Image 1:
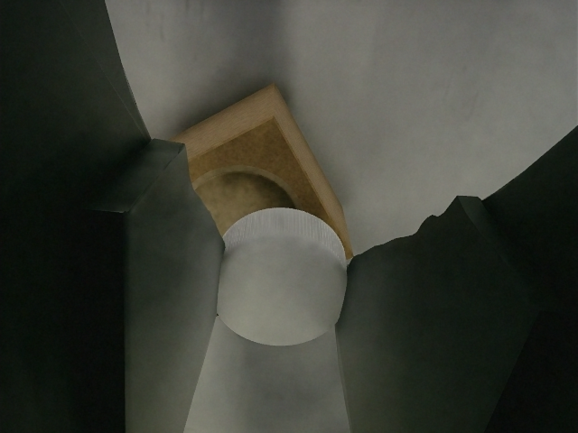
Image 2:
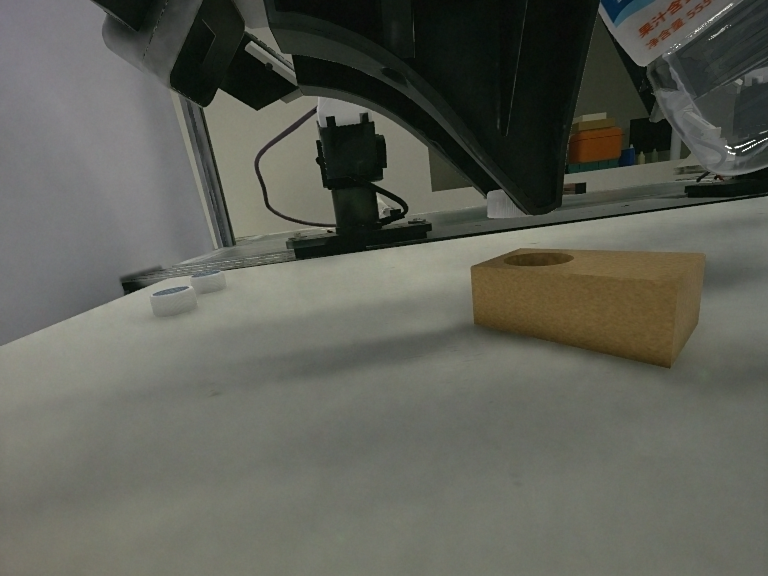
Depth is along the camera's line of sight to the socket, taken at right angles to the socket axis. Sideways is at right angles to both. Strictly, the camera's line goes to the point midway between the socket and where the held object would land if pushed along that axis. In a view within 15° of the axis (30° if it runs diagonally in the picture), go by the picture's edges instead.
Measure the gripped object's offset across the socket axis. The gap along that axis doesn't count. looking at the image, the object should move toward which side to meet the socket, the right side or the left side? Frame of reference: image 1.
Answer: the left side
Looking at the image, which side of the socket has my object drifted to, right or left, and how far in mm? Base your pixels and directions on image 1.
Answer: Right, 9.8 mm
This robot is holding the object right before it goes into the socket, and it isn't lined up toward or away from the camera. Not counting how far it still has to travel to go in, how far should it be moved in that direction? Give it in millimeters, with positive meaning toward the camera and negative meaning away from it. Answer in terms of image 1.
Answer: -2.3 mm
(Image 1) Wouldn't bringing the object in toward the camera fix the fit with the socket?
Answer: No
